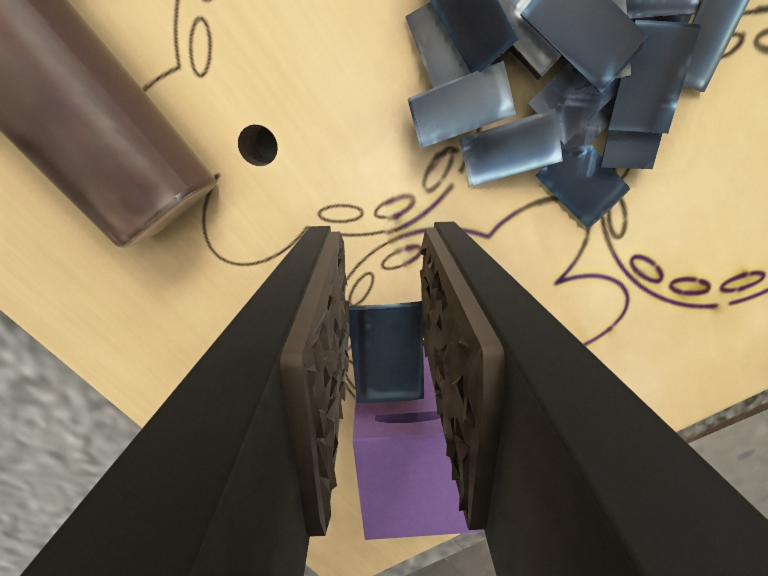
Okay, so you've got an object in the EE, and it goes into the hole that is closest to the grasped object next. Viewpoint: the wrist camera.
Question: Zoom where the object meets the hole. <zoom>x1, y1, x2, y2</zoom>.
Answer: <zoom>290, 250, 530, 490</zoom>
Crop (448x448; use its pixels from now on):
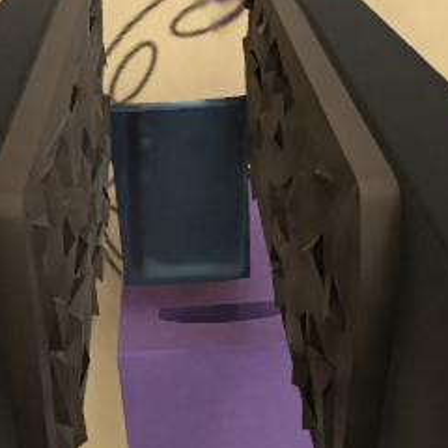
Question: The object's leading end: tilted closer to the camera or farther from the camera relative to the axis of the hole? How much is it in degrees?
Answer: 1 degree farther
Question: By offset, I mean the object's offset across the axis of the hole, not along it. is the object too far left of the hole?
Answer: yes
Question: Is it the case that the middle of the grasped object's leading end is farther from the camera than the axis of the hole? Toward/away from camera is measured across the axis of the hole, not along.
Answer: No
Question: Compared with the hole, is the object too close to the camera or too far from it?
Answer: Too close
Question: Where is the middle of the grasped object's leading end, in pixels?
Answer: (187, 280)
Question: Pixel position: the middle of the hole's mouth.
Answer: (226, 313)
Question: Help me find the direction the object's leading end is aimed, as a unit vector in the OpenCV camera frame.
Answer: [0.06, 0.92, 0.40]
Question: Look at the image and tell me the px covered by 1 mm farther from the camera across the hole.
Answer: 5.2
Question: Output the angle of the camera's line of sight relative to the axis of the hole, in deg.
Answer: 49
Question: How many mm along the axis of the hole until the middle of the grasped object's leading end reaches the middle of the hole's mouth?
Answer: 8.6 mm
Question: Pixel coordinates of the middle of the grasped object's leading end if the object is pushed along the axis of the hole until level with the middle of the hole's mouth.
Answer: (191, 334)
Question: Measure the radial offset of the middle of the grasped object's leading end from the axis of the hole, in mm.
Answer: 5.9
